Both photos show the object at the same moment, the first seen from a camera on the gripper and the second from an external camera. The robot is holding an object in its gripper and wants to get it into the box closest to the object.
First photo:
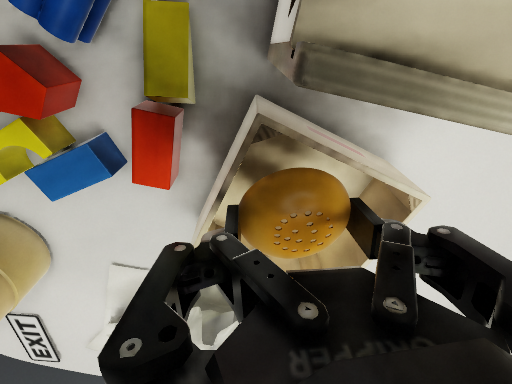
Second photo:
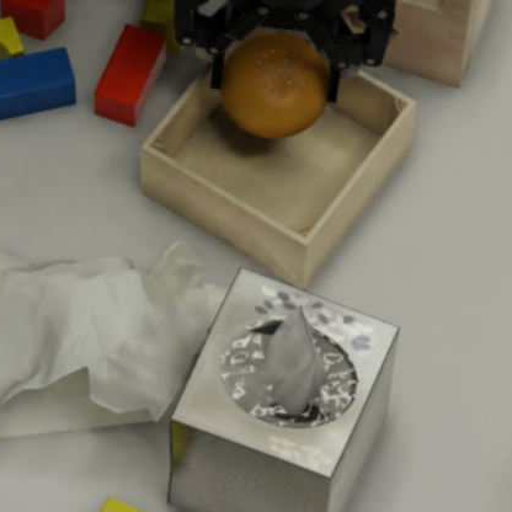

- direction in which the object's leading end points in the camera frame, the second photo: [-0.05, 0.31, 0.95]
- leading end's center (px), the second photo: x=274, y=86
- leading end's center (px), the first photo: x=292, y=213
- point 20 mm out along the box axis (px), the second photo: x=280, y=109
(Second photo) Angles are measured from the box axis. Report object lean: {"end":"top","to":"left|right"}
{"end":"top","to":"right"}
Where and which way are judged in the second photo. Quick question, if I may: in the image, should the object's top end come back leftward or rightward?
It should come back 2° leftward.
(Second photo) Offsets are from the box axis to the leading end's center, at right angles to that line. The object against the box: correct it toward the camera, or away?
toward the camera
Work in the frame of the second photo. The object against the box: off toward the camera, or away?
away
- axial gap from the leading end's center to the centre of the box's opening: 8 mm
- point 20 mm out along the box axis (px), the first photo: x=303, y=253
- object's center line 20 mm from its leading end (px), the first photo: x=298, y=236
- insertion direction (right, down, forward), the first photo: [-0.01, -0.49, 0.87]
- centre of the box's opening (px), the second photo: x=280, y=124
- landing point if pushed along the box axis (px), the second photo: x=273, y=92
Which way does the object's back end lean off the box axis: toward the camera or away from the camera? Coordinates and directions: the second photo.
toward
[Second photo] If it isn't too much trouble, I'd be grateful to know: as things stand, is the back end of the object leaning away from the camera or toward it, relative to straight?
Toward
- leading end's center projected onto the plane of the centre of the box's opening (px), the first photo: x=291, y=207
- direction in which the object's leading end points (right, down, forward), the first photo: [-0.06, -0.63, 0.77]
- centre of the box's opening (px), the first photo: x=299, y=234
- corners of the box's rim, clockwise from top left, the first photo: x=262, y=123, x=421, y=201, x=323, y=306, x=192, y=263
